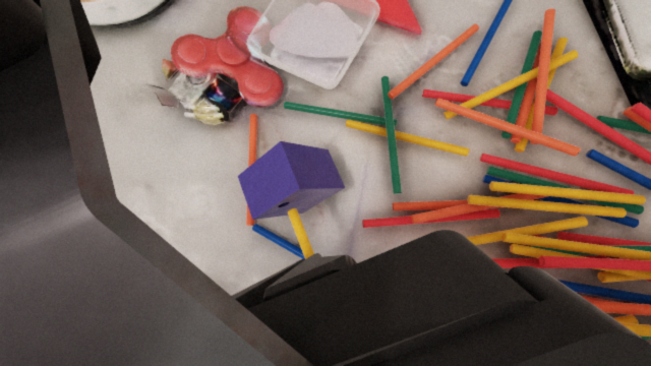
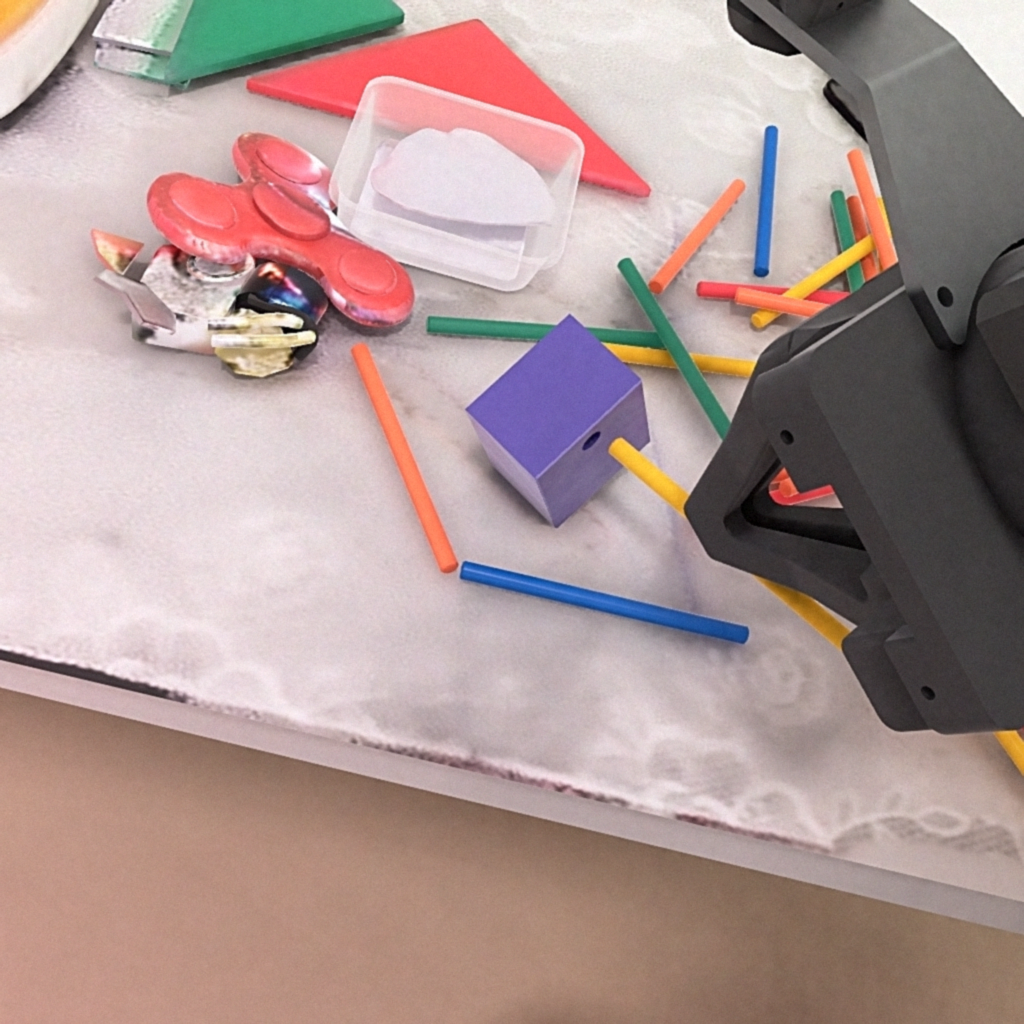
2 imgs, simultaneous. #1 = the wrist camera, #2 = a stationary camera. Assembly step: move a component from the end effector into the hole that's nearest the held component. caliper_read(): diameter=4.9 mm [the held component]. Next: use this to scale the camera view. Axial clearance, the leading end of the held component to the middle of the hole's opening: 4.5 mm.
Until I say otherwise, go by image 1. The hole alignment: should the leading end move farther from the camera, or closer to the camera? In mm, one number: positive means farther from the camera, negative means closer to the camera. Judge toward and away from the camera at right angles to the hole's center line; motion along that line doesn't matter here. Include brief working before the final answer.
Image 1: leading end at (291, 210), hole at (283, 204)
Image 2: leading end at (614, 444), hole at (591, 440)
Let g be the gap along the axis, d the offset away from image 1's camera, and s the offset to the right in image 1
s ≈ 2.7 mm
In image 1 it looks 3.9 mm out along the axis: 0.97 g + 0.25 d = 3.9
In image 2 it looks -3.2 mm across the axis (down is positive): 0.77 d - 0.64 s = -3.2
Solving: g = 4.5 mm, d = -1.9 mm
Answer: 1.9
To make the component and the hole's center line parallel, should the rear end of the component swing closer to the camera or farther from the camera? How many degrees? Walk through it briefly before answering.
If it were straight, the component would be seen about 77° from end-on
It's seen about 73° from end-on
Its rear end leans 77 - 73 = 4° closer to the camera, so its leading end points farther from the camera
Answer: farther, 4 degrees
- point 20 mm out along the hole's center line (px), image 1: (298, 242)
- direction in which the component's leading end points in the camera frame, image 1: [-0.38, -0.86, 0.33]
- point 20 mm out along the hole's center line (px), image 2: (649, 496)
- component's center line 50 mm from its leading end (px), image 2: (773, 579)
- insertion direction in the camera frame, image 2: [-0.67, -0.67, 0.32]
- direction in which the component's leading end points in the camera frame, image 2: [-0.69, -0.63, 0.36]
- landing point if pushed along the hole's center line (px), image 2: (601, 432)
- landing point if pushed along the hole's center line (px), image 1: (288, 201)
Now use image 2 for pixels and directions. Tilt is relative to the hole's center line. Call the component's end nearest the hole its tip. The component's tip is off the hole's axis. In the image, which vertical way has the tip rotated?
Down
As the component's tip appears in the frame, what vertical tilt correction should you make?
Tip tilted up
